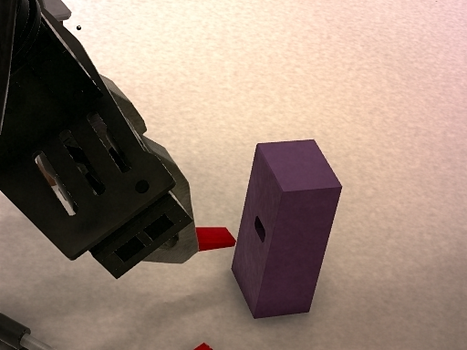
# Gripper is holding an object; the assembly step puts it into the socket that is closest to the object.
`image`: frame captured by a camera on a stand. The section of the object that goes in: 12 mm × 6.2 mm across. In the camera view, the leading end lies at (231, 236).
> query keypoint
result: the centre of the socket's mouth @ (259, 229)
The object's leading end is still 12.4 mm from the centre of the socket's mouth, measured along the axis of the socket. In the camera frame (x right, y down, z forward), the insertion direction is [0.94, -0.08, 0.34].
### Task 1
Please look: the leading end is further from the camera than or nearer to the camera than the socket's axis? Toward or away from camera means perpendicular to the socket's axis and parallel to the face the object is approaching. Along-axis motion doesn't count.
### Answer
further
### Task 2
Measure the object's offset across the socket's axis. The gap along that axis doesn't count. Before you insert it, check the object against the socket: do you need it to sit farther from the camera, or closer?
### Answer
Closer
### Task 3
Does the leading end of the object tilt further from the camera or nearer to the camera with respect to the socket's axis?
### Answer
further
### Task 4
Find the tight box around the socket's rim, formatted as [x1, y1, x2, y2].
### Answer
[254, 215, 265, 242]
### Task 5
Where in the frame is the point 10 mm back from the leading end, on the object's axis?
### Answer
(213, 238)
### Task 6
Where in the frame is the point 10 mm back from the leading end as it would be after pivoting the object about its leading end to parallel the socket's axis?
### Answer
(211, 238)
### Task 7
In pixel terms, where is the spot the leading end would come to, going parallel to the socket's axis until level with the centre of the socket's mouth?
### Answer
(255, 234)
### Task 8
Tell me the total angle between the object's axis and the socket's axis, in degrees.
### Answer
16°
